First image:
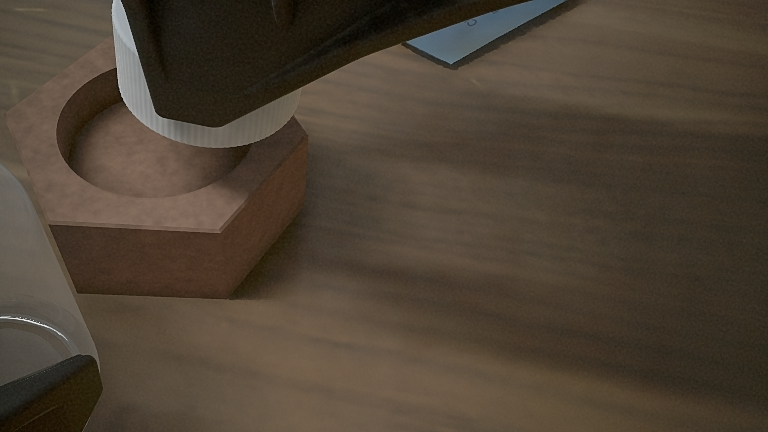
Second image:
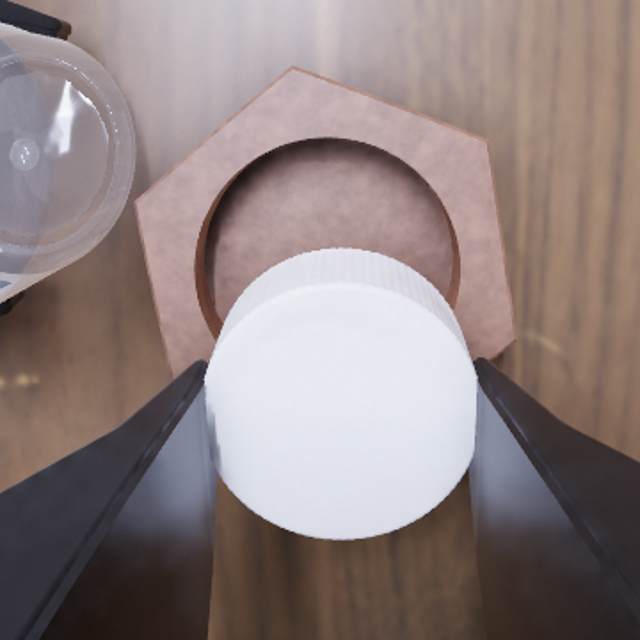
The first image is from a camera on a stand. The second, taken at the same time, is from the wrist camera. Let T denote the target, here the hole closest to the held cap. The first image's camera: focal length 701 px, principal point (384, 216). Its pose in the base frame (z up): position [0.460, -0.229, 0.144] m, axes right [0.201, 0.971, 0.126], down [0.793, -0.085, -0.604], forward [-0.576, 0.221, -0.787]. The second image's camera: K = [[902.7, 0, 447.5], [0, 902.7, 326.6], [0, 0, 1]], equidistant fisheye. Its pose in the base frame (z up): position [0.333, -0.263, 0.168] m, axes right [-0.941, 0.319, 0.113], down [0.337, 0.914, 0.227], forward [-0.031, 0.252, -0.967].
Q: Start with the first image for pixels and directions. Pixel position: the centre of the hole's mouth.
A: (159, 123)
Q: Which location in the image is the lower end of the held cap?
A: (212, 81)
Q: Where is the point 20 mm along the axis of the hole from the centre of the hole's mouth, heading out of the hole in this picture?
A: (146, 52)
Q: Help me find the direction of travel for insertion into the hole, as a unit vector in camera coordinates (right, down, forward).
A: [-0.13, 0.60, 0.79]
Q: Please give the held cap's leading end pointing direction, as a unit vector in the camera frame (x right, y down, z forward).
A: [-0.22, 0.58, 0.78]
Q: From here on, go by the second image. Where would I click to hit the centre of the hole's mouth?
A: (327, 272)
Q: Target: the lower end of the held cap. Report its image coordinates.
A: (341, 370)
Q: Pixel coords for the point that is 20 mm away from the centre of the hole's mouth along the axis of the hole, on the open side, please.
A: (324, 296)
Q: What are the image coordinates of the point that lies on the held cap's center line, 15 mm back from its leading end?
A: (341, 411)
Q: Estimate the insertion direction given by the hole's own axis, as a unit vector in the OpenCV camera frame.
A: [-0.11, -0.23, 0.97]
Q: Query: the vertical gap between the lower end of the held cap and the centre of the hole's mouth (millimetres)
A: 13.6 mm
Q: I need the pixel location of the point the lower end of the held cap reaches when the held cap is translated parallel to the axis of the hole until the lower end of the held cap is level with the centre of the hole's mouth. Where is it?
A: (341, 347)
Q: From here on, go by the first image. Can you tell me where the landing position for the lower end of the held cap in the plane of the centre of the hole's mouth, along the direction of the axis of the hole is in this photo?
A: (216, 126)
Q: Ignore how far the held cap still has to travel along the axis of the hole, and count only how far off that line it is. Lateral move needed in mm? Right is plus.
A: -12.2 mm
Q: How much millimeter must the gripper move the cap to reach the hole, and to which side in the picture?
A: 12.2 mm to the left
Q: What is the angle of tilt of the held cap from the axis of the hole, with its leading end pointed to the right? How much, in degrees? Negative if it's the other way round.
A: -5
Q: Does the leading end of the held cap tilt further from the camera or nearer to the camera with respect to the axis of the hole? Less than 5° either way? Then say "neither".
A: neither
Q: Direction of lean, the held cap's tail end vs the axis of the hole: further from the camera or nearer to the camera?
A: nearer
